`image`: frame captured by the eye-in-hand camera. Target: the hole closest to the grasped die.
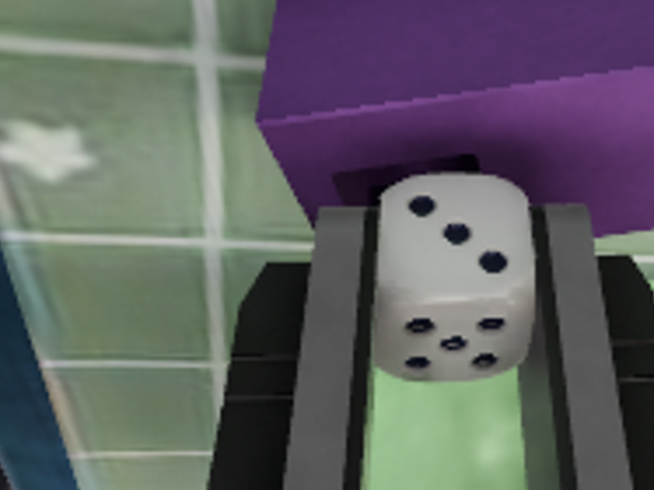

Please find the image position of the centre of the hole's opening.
(417, 204)
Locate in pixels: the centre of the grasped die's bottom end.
(450, 215)
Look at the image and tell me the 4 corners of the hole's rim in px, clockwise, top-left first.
(328, 173), (475, 152), (498, 231), (365, 251)
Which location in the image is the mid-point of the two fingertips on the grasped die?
(451, 300)
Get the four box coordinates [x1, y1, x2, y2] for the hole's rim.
[328, 152, 498, 251]
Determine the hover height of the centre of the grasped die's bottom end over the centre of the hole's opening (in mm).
5
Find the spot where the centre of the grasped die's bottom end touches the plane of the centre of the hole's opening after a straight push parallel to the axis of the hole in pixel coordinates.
(450, 183)
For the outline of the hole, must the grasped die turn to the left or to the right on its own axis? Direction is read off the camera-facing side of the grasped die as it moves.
left
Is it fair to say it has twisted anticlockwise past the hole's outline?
No
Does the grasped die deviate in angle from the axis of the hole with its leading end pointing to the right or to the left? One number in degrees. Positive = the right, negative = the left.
0
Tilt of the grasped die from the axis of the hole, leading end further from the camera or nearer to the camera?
further
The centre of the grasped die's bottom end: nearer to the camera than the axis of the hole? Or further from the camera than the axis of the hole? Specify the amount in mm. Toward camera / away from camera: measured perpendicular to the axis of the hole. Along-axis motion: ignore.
4 mm nearer
